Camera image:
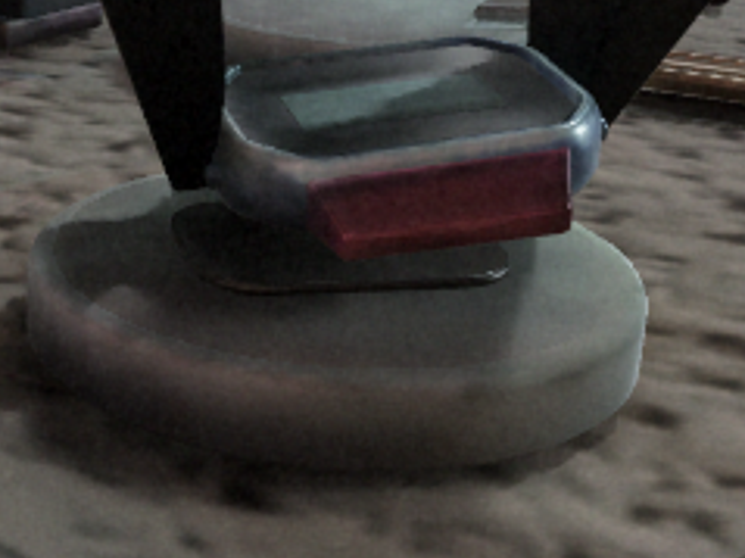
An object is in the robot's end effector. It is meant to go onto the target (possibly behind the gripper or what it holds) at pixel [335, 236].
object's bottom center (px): (389, 166)
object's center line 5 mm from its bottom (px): (390, 117)
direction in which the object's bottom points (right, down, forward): [0.08, 0.90, 0.43]
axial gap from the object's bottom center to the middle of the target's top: 5.2 mm
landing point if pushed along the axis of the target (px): (385, 217)
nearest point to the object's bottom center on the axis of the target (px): (339, 183)
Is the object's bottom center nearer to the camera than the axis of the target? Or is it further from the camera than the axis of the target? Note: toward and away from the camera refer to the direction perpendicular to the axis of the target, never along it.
further
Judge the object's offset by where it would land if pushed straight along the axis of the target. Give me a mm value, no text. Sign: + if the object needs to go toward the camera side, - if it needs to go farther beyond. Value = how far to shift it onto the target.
6.4
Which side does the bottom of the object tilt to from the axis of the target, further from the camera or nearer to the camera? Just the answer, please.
further
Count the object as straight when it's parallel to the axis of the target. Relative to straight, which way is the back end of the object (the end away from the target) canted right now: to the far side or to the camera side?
Camera side
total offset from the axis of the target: 7.8 mm
